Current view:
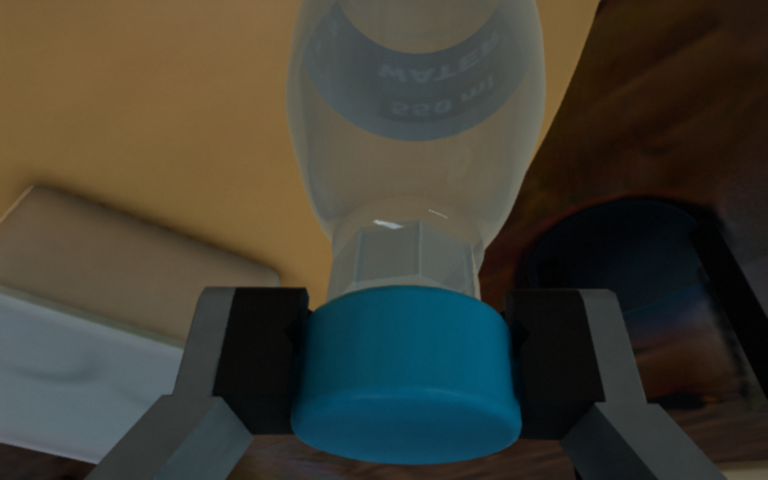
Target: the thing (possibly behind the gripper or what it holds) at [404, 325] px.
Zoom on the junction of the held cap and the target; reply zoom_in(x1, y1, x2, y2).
zoom_in(240, 130, 590, 480)
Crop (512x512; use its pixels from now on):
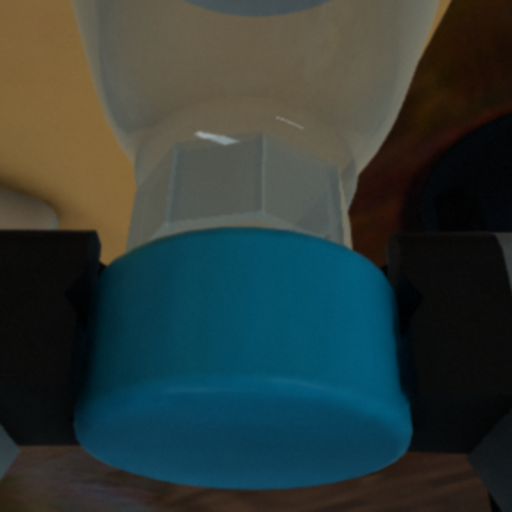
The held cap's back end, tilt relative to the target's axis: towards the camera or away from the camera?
away
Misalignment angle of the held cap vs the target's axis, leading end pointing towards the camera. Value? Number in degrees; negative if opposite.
7
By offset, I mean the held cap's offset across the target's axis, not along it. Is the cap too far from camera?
No
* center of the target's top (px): (239, 286)
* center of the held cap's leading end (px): (242, 301)
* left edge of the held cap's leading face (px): (93, 297)
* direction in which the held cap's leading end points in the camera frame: [0.03, -0.80, 0.60]
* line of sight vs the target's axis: 55 degrees
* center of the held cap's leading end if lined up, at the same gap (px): (238, 312)
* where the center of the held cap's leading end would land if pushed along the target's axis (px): (243, 274)
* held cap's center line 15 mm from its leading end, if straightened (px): (237, 442)
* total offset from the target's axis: 2.3 mm
